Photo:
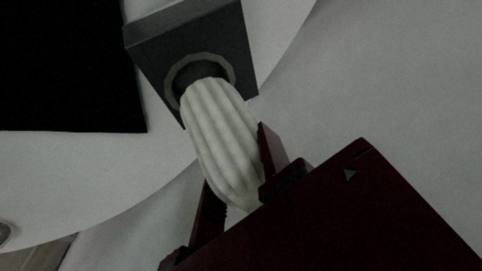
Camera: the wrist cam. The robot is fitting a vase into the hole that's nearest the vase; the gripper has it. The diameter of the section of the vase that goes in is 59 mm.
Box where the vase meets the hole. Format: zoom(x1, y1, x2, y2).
zoom(110, 60, 310, 260)
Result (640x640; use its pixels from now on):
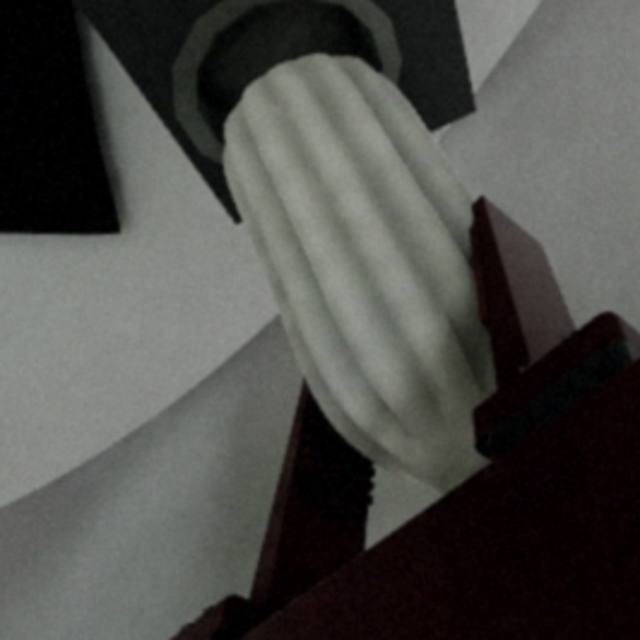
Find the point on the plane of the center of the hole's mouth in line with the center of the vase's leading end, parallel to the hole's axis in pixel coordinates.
[295, 99]
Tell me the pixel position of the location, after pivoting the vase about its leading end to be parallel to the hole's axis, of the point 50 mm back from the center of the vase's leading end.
[354, 221]
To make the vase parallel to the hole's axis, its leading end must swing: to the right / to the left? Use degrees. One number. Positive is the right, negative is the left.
2
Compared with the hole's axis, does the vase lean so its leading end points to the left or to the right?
left
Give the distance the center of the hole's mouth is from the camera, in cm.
21.8 cm
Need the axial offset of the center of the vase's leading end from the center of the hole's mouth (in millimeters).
7 mm
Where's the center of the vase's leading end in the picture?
[301, 112]
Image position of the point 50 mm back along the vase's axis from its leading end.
[367, 234]
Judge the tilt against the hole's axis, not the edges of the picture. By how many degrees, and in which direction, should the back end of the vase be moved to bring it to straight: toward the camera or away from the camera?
9°, toward the camera
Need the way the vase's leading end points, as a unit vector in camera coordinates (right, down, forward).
[-0.45, -0.76, 0.46]
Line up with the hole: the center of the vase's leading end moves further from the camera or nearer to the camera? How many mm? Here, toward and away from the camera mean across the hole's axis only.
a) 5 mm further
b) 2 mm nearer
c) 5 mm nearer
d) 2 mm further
c
